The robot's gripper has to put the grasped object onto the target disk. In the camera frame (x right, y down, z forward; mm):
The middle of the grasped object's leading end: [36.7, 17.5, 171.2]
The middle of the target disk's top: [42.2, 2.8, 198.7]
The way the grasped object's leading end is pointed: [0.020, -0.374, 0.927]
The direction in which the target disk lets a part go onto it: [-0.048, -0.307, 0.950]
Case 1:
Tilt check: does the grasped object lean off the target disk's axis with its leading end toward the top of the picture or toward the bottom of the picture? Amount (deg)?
4° up

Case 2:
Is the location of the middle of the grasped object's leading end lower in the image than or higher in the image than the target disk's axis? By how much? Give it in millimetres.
5.5 mm lower

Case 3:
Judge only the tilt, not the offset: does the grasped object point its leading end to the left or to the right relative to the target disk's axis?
Right

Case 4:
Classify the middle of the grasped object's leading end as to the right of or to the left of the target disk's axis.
Left
